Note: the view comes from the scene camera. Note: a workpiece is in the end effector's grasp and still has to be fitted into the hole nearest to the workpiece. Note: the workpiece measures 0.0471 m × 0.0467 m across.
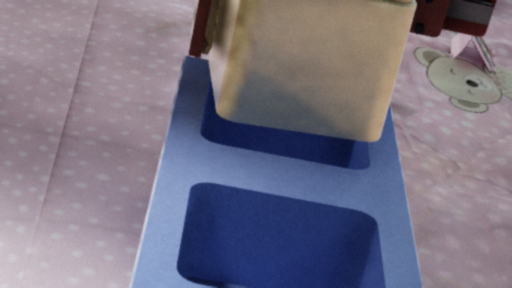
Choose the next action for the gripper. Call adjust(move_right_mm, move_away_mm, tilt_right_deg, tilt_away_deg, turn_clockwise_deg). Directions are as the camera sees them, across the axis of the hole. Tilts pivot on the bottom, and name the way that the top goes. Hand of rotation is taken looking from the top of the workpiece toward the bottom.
adjust(0.0, 0.0, 0, -1, 7)
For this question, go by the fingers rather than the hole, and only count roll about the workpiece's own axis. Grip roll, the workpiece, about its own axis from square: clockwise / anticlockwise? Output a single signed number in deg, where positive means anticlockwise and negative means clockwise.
8
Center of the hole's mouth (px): [286, 120]
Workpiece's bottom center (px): [290, 98]
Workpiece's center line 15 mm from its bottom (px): [302, 51]
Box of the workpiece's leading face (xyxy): [207, 56, 383, 145]
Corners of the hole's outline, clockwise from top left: [210, 73], [362, 103], [371, 173], [198, 140]
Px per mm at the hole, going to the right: 3.4
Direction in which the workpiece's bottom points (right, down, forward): [-0.20, 0.89, 0.41]
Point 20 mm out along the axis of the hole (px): [300, 58]
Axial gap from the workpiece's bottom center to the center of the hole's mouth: 7.1 mm
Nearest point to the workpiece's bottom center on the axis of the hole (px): [291, 98]
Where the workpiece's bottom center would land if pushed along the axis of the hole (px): [286, 120]
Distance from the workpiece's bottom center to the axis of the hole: 0.0 mm
